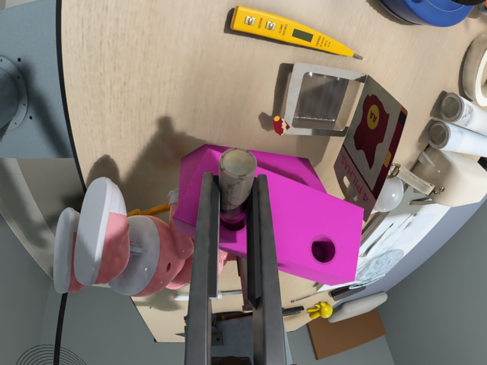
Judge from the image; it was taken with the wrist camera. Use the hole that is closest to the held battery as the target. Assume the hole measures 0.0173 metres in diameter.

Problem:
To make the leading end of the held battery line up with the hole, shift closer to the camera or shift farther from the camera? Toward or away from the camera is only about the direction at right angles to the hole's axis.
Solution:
farther

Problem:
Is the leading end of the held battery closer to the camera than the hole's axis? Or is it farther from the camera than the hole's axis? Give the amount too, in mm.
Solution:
closer, 2.1 mm

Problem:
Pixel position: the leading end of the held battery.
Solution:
x=231, y=212

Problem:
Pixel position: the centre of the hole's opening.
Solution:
x=233, y=217

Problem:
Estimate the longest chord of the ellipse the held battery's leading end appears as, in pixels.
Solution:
25 px

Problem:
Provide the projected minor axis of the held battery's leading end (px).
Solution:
23 px

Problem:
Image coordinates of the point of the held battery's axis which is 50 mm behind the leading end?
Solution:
x=238, y=162

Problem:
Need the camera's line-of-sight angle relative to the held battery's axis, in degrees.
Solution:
22°

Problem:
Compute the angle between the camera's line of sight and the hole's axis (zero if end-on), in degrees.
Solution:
21°

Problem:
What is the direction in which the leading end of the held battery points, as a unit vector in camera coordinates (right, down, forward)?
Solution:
[-0.09, 0.48, 0.87]

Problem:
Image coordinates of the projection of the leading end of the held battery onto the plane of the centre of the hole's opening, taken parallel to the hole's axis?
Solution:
x=229, y=219

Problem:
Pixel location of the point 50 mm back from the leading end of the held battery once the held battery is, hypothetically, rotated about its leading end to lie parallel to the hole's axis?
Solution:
x=248, y=163
